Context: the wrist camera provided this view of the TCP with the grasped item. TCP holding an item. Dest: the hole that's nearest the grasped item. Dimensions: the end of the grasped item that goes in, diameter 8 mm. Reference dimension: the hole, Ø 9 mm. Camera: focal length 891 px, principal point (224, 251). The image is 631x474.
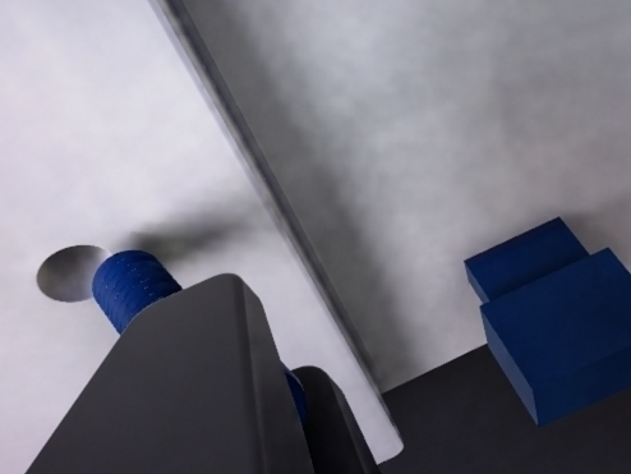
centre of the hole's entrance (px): (77, 275)
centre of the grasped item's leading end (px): (126, 279)
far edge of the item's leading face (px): (135, 308)
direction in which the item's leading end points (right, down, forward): [-0.45, -0.43, 0.79]
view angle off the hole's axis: 47°
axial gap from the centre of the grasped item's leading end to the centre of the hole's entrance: 3.7 mm
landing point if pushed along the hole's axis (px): (119, 256)
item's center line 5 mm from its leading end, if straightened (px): (135, 313)
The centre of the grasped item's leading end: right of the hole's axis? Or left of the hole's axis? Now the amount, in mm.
right, 5.1 mm
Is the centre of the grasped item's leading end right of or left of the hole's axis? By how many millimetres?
right, 5.1 mm
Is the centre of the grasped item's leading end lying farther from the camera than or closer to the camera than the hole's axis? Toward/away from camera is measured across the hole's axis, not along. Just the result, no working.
closer
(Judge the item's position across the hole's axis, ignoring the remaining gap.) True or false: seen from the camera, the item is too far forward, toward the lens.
True
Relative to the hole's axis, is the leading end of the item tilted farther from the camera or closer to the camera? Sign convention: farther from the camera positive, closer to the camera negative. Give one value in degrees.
15
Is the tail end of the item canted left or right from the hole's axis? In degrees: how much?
right, 12°
